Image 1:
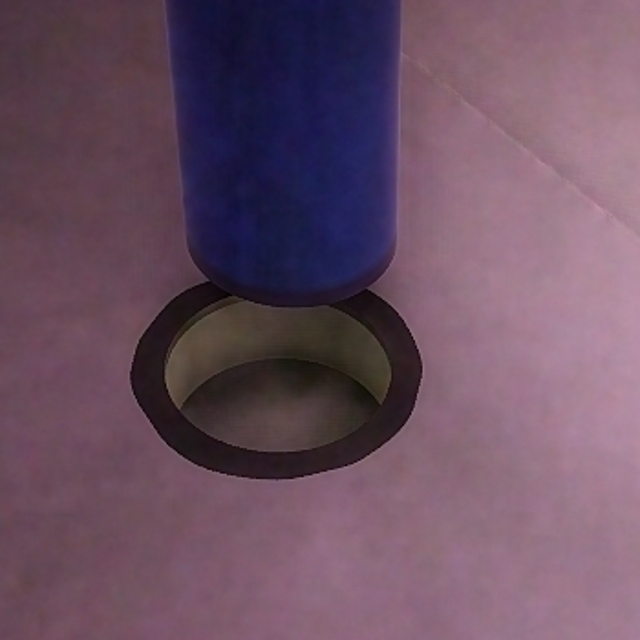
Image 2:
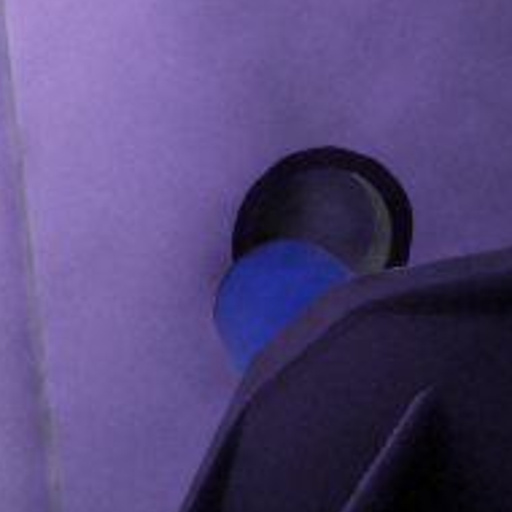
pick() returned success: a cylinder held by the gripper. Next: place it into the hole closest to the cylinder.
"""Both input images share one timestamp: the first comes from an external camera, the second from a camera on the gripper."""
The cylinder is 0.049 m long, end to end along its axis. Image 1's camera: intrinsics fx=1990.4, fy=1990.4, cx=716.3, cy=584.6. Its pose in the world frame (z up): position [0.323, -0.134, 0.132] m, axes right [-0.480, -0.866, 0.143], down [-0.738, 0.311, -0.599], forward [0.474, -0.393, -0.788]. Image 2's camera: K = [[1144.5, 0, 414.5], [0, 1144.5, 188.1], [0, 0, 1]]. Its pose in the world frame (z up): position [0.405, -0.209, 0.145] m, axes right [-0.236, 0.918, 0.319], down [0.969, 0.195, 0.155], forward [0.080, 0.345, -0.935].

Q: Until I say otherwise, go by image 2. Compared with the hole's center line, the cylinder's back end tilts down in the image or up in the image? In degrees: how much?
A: 0°
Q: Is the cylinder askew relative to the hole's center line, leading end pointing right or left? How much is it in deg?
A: 0°
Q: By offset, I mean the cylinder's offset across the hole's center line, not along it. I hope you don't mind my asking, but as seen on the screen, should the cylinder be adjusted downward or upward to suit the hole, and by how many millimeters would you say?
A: Upward, 6 mm
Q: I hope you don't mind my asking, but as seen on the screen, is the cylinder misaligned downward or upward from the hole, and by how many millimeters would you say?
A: Downward, 6 mm
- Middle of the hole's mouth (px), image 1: [279, 367]
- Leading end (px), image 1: [292, 238]
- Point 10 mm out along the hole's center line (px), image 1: [274, 274]
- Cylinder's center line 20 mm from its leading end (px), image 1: [284, 27]
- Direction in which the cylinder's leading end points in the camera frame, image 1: [-0.14, 0.60, 0.79]
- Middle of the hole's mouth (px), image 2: [324, 239]
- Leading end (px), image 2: [284, 307]
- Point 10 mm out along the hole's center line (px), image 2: [346, 257]
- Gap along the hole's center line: 5 mm
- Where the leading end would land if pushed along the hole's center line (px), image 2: [274, 296]
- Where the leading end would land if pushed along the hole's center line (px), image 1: [294, 286]
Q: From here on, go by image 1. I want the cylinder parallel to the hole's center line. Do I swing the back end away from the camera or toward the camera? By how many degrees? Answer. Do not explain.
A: 0°
